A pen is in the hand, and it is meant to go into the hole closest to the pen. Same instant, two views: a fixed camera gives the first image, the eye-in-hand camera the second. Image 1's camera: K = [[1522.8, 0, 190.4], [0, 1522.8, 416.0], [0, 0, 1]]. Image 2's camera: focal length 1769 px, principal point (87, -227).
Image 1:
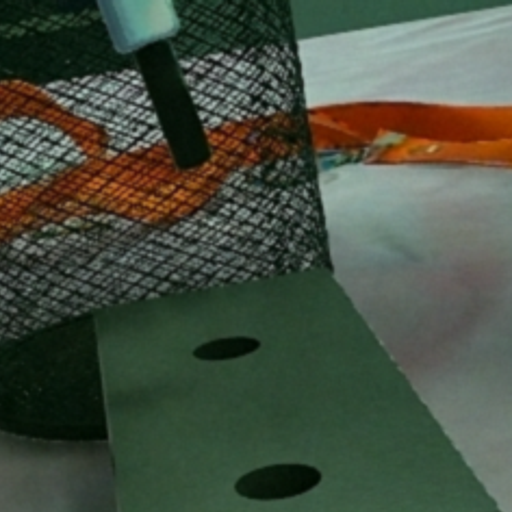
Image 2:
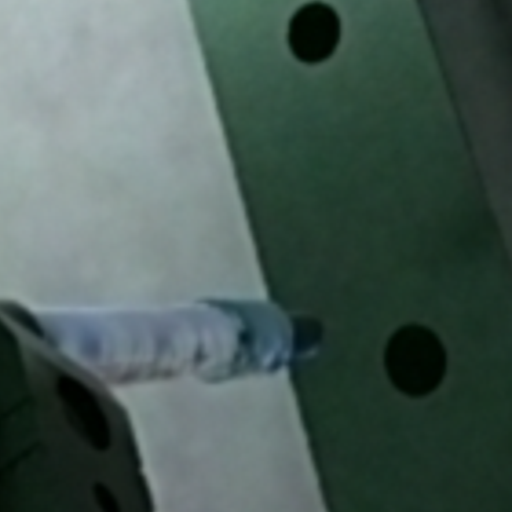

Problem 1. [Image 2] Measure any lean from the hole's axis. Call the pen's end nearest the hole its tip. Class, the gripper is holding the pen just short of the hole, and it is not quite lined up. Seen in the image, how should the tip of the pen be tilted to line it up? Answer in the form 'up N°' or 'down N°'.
down 3.1°
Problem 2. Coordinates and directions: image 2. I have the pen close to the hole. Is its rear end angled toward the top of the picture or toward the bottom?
Bottom
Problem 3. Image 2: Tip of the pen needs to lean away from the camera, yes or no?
No
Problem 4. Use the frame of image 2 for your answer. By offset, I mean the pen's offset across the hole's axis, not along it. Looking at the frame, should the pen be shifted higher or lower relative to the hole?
Lower
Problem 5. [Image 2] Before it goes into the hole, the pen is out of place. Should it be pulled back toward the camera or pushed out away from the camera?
Pulled back
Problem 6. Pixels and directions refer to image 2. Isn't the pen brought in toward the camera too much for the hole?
No
